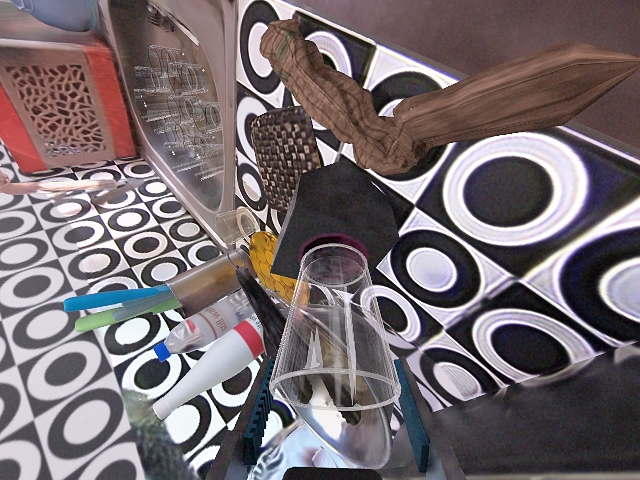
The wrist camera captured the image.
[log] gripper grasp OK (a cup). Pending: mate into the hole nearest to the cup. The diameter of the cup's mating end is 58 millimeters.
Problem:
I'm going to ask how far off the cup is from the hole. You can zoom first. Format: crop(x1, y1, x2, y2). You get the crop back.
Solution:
crop(150, 120, 510, 480)
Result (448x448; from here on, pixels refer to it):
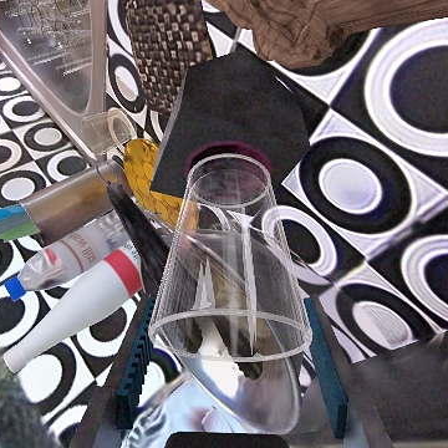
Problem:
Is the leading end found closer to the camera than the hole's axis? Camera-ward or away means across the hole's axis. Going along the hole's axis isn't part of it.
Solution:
Yes
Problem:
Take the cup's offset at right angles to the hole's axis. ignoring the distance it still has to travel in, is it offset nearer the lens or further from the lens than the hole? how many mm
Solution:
nearer the lens, 27 mm
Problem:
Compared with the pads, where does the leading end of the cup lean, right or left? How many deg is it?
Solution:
1° right
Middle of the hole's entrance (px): [227, 172]
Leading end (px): [228, 182]
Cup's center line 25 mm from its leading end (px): [228, 215]
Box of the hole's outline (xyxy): [189, 144, 267, 196]
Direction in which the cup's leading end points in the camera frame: [0.04, -0.70, 0.71]
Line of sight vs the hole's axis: 48°
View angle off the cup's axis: 50°
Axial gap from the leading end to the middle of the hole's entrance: 0.032 m
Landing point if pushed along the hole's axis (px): [228, 147]
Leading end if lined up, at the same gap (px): [227, 207]
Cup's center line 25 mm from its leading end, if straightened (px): [228, 215]
